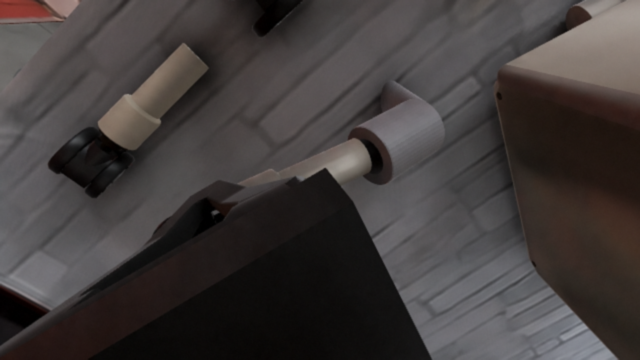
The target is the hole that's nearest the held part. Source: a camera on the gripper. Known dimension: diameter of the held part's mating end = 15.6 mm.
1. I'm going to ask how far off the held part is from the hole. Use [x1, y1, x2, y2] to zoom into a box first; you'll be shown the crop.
[310, 90, 410, 190]
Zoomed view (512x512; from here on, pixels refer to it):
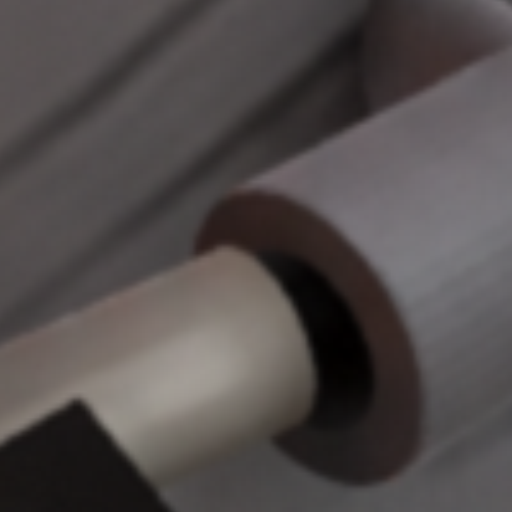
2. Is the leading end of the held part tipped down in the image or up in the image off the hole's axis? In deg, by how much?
5° down
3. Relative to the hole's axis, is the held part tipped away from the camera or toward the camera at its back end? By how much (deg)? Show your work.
Leading end at (264, 334)
10 mm back along its center line: (159, 382)
If it were straight, that would be at (172, 386)
The difference has a component of 10.9 px away from the camera
At about 6.19 px/mm, that's 10.9 / 6.19 = 1.8 mm
Its back end leans asin(1.8 / 10) = 10° that way, so its leading end points toward the camera
Final answer: 10° away
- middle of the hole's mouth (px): (300, 342)
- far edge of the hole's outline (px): (252, 369)
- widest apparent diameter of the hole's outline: 200 px
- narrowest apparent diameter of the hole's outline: 114 px
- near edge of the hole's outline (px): (353, 312)
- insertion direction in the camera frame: [0.78, -0.45, 0.42]
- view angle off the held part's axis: 67°
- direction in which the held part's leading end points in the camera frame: [0.88, -0.41, 0.25]
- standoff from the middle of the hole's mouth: 1.7 mm
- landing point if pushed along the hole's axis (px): (279, 325)
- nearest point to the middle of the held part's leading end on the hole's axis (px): (285, 351)
